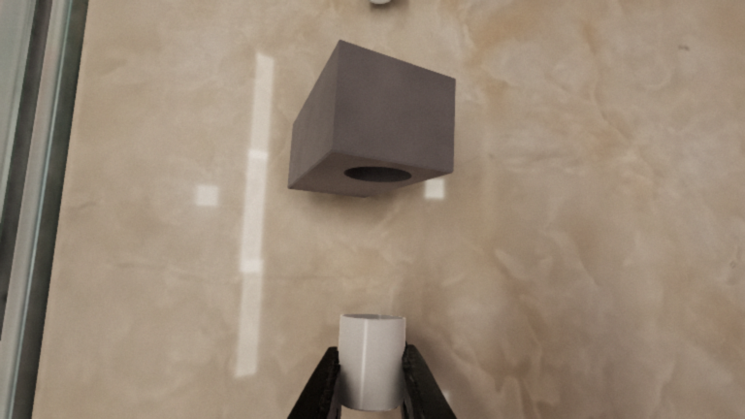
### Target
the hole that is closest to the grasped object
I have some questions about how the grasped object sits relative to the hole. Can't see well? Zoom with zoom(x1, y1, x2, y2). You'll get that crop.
zoom(210, 49, 580, 419)
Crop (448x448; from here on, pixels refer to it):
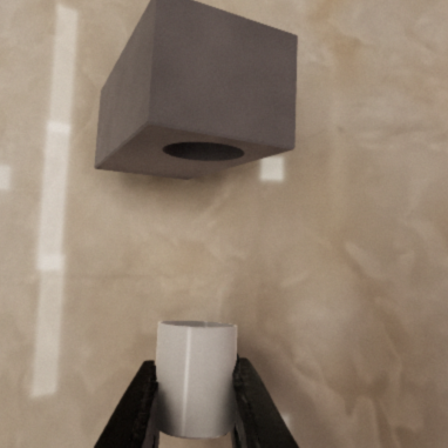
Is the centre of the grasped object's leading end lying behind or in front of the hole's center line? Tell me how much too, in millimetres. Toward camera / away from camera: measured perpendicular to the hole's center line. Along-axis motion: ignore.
Behind, 2 mm
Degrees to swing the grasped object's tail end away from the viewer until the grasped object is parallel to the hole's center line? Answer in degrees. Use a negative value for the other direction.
+8.9
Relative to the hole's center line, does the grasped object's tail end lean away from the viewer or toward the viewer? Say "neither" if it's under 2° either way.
Toward
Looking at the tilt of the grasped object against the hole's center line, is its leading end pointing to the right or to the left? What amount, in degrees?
Left, 0.6°
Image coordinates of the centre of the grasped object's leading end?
(197, 323)
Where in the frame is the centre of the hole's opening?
(203, 152)
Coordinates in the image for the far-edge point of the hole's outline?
(203, 160)
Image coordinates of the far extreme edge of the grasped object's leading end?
(197, 321)
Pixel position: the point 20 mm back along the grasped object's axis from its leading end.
(193, 415)
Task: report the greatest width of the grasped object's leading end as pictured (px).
79 px
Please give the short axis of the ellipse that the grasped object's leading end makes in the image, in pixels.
6 px
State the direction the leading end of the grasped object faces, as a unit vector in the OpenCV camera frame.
[0.04, -0.96, 0.26]
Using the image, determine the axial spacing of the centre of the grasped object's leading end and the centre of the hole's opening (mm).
43 mm
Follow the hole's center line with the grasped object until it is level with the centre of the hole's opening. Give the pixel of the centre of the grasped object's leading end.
(206, 153)
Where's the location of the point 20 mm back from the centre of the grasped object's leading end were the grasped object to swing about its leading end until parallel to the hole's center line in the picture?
(193, 409)
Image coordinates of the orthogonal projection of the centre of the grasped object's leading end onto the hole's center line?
(194, 325)
